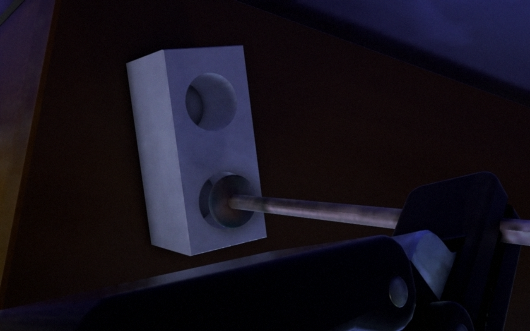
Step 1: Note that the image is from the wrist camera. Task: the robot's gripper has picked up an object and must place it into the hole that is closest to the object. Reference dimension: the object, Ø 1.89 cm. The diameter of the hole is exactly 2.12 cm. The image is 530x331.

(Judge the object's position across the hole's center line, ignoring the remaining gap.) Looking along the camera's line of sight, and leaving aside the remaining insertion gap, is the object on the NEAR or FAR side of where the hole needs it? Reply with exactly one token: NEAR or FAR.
NEAR
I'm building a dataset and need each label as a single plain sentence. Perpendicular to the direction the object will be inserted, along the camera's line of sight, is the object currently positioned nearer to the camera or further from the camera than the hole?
It is positioned nearer to the camera.
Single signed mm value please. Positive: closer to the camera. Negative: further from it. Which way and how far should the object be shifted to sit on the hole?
-2.0
